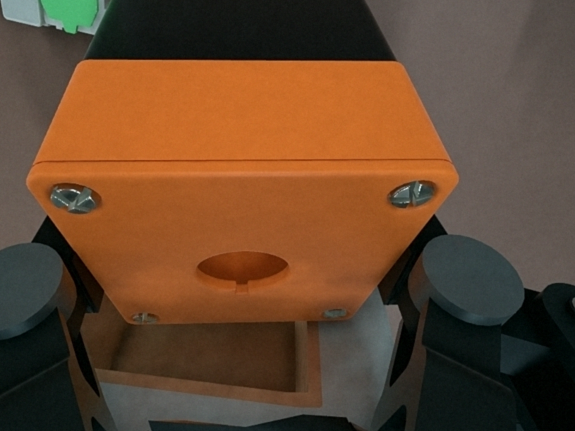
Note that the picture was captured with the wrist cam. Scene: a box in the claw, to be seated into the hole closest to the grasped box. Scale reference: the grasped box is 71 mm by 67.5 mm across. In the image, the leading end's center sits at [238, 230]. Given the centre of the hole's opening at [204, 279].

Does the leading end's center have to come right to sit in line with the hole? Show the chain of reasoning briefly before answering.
Leading end at [238, 230], hole at [204, 279]
Gap along the axis ≈ 10.0 mm
Pushed straight in, it lands at [238, 249]
Its miss has a component of 35.3 px right
Scale that way ≈ 2.69 px/mm
Offset = 35.3 / 2.69 = 13.1 mm
Final answer: No
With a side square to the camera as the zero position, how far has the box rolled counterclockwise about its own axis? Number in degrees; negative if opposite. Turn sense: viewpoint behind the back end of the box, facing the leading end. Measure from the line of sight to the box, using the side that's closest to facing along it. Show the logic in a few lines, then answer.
Across its leading end, its midline runs from [145, 231] to [330, 229]
Square to the camera, that would run from [146, 228] to [330, 232]
So it's rolled about 2° counterclockwise
Final answer: +2
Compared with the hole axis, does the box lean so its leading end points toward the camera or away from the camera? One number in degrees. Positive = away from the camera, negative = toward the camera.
+17
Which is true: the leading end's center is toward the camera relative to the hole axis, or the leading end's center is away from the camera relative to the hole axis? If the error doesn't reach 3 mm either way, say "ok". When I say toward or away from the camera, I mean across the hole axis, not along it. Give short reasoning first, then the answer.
Leading end at [238, 230], hole at [204, 279]
Gap along the axis ≈ 10.0 mm
Pushed straight in, it lands at [238, 249]
Its miss has a component of 28.7 px away from the camera
Scale that way ≈ 2.08 px/mm
Offset = 28.7 / 2.08 = 13.8 mm
Final answer: Away
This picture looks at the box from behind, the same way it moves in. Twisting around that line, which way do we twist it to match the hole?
Clockwise.
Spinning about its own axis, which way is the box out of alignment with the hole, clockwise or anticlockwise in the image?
It's out anticlockwise.
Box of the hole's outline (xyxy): [55, 208, 308, 397]
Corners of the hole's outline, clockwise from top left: [140, 208], [304, 223], [308, 397], [55, 362]
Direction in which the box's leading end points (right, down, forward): [-0.03, 0.64, 0.77]
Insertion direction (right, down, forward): [-0.02, 0.84, 0.54]
